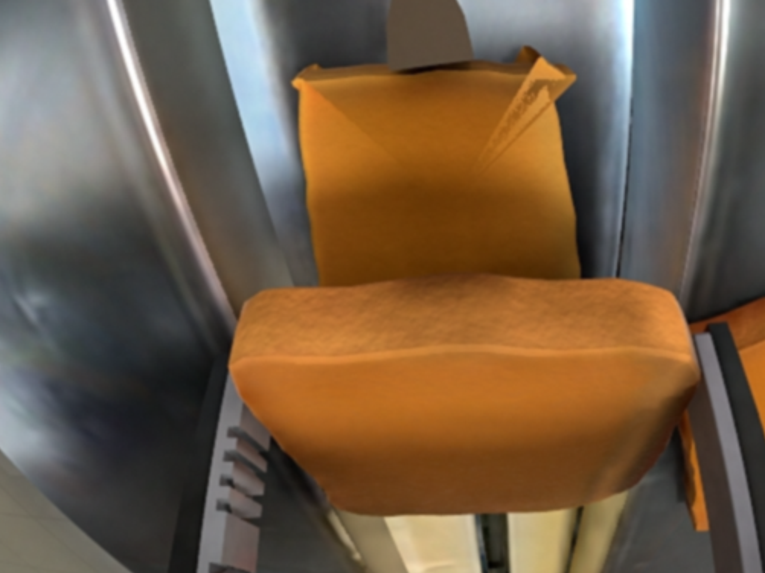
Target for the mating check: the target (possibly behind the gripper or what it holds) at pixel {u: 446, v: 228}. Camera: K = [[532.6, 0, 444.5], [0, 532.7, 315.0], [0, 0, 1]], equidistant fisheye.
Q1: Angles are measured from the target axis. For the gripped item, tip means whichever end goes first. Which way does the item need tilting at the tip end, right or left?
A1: Left

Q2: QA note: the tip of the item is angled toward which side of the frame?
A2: Right

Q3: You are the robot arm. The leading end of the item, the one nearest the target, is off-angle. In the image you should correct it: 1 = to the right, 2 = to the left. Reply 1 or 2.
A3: 2

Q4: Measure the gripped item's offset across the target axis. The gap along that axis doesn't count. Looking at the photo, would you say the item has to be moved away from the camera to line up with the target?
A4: No

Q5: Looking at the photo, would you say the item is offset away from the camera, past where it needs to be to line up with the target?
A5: Yes

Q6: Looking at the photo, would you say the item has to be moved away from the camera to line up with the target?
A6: No

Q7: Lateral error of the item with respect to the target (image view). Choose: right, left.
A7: Right

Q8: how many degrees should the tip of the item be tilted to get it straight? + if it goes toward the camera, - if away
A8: -16°

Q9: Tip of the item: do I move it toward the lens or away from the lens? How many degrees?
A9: Away from the lens, 16°
